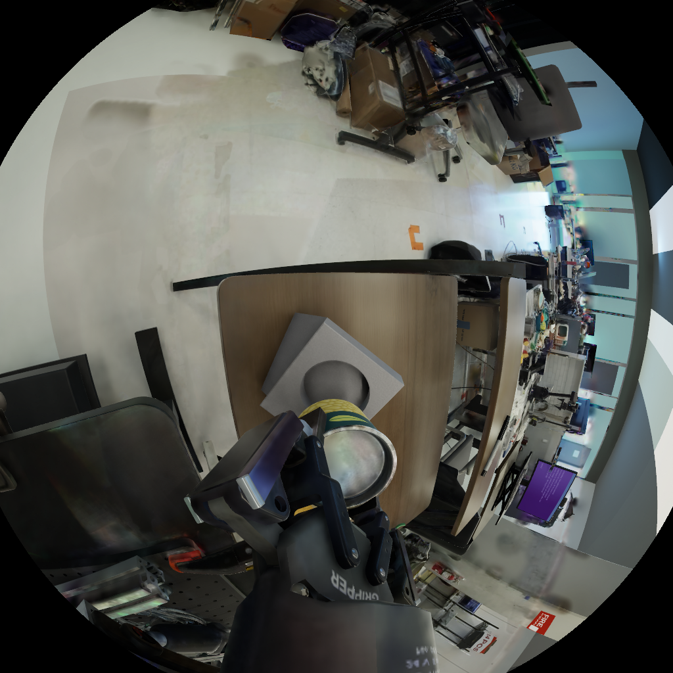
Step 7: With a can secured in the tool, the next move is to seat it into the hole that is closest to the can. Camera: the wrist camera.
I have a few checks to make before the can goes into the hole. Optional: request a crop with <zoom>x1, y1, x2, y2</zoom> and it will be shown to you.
<zoom>250, 320, 450, 520</zoom>
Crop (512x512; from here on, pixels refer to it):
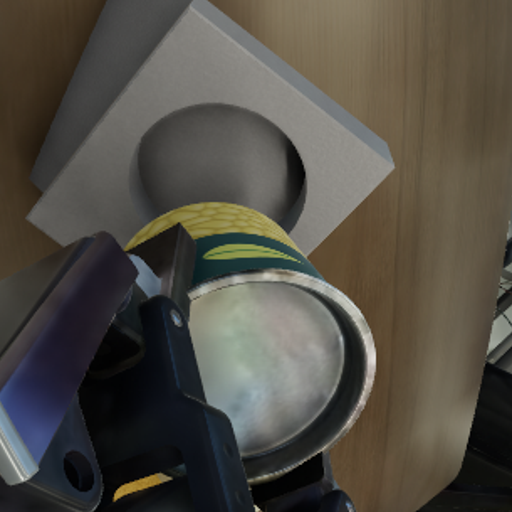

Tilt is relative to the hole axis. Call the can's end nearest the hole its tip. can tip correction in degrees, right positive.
14.8

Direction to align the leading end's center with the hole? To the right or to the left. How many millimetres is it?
left, 4.5 mm

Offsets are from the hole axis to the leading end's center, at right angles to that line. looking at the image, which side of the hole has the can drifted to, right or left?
right

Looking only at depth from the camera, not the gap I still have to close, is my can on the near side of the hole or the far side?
It's on the far side.

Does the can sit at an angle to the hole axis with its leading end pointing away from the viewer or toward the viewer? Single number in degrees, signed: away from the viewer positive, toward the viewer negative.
12.8

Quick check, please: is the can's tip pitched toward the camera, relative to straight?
No
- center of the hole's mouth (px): (216, 187)
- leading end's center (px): (208, 294)
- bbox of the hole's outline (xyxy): [128, 103, 306, 262]
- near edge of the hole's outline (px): (232, 105)
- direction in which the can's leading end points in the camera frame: [-0.20, -0.08, 0.98]
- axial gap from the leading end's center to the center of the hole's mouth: 37.2 mm
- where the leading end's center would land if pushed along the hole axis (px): (219, 235)
